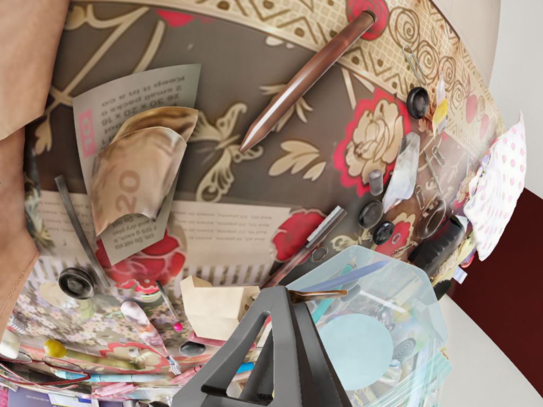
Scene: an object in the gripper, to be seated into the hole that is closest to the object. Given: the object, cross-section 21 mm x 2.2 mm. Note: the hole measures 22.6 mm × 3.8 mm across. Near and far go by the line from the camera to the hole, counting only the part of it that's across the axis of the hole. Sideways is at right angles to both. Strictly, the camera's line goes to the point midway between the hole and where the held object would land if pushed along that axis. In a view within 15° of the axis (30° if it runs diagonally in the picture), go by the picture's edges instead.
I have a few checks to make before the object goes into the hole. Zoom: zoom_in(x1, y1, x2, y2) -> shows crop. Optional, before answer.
zoom_in(210, 230, 380, 400)
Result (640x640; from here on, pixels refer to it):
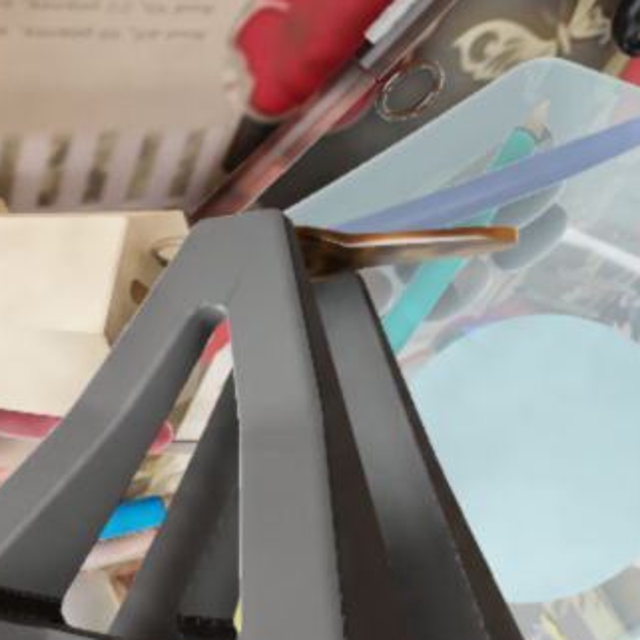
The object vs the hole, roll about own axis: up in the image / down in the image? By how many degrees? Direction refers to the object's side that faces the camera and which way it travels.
down, 2 deg
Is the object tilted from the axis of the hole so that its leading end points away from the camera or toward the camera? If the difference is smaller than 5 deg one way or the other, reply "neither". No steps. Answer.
neither
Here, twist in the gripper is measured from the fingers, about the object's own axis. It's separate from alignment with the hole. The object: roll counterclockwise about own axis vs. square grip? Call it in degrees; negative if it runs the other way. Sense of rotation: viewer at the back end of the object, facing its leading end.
1
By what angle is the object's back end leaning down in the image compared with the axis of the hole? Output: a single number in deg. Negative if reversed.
0
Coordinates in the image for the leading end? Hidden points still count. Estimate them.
(155, 259)
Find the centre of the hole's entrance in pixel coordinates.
(163, 313)
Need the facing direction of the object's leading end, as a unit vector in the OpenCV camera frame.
[-0.92, 0.18, 0.35]
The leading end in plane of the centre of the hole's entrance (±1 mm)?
yes
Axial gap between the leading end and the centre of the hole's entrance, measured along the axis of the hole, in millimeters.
0.3 mm
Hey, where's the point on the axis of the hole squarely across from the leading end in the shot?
(164, 313)
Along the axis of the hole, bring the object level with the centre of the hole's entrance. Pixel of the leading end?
(153, 259)
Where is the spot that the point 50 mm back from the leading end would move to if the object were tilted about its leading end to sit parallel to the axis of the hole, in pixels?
(480, 242)
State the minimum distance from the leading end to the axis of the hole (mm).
9.3 mm
